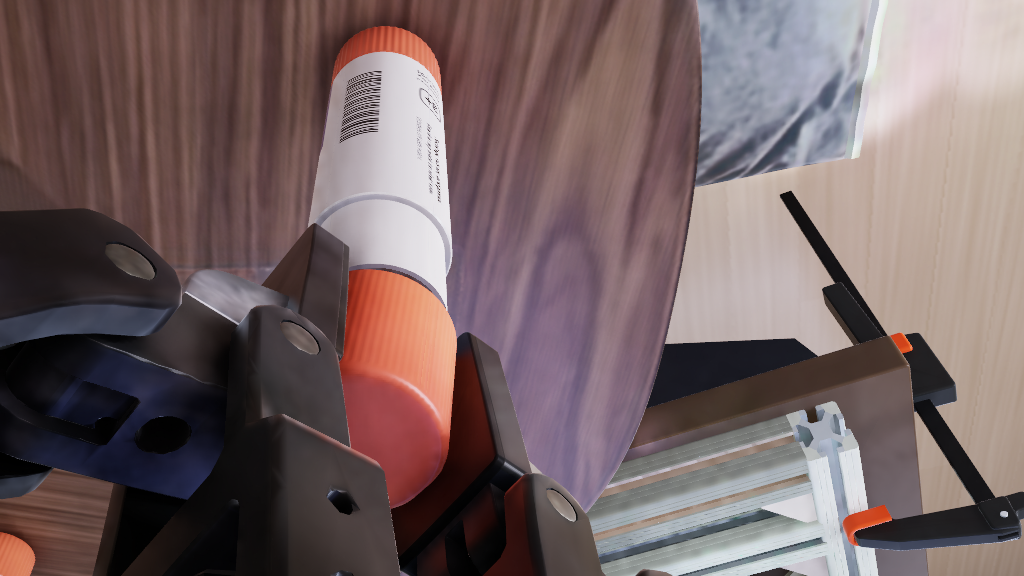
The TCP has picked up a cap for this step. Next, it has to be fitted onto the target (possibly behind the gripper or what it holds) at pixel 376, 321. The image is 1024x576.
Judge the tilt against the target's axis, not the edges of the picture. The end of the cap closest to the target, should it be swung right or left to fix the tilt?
It should be swung left.

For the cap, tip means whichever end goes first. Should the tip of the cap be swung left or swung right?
It should be swung left.

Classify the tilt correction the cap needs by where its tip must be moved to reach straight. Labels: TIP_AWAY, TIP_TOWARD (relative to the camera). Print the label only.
TIP_TOWARD
